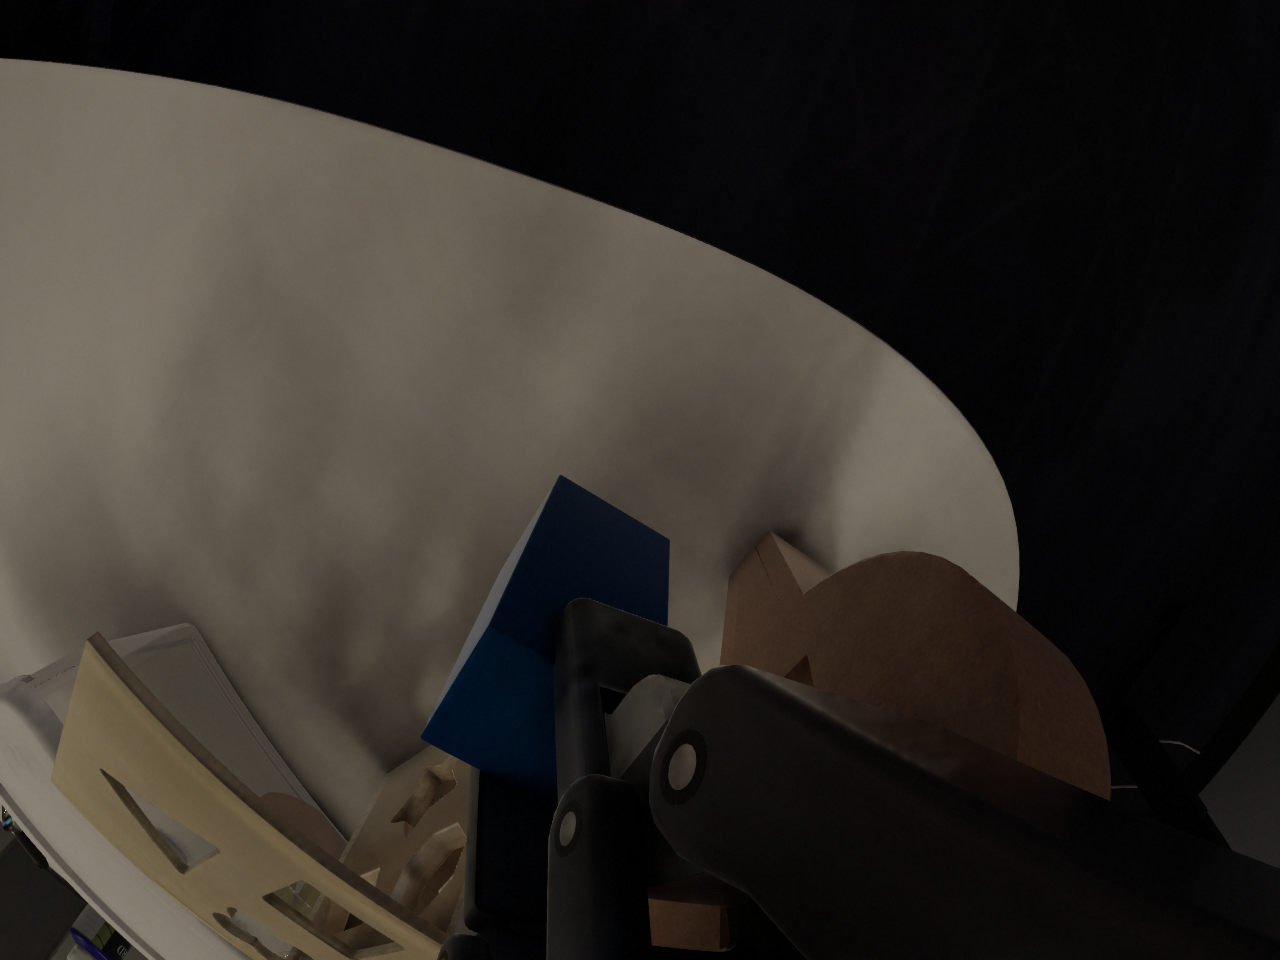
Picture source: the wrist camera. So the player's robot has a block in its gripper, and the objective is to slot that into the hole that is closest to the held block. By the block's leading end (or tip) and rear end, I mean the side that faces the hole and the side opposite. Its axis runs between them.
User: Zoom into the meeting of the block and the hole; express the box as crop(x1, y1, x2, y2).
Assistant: crop(320, 290, 990, 960)
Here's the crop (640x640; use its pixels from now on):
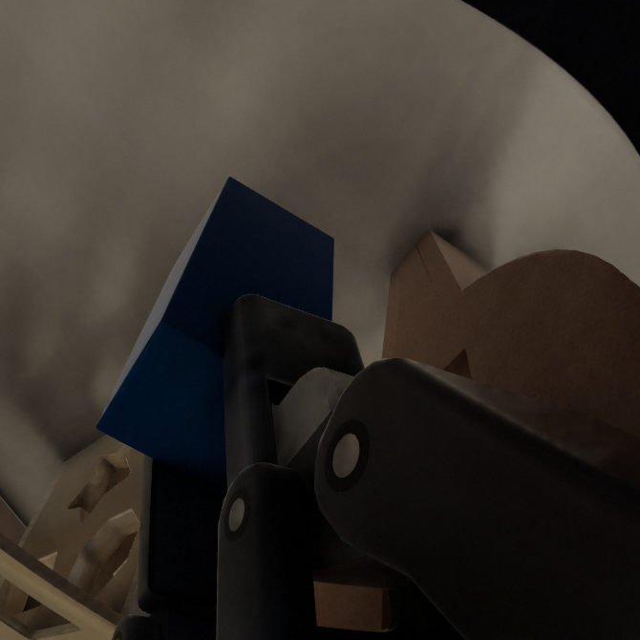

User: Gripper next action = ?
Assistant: Tilt the block's rear end 3° up in the image, pivoting on its leading end. Shift the block 9.6 mm down in the image and 4.5 mm closer to the camera. Then slide it straight in.
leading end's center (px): (294, 354)
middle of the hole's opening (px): (430, 479)
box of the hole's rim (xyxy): [381, 347, 504, 630]
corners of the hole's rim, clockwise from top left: (383, 425), (465, 347), (504, 559), (381, 630)
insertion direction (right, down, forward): [0.83, 0.55, 0.12]
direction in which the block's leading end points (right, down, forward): [0.84, 0.51, 0.15]
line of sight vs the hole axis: 58°
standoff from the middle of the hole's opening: 40.1 mm
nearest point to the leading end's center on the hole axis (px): (275, 398)
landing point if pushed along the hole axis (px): (442, 437)
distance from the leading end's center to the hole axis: 10.6 mm
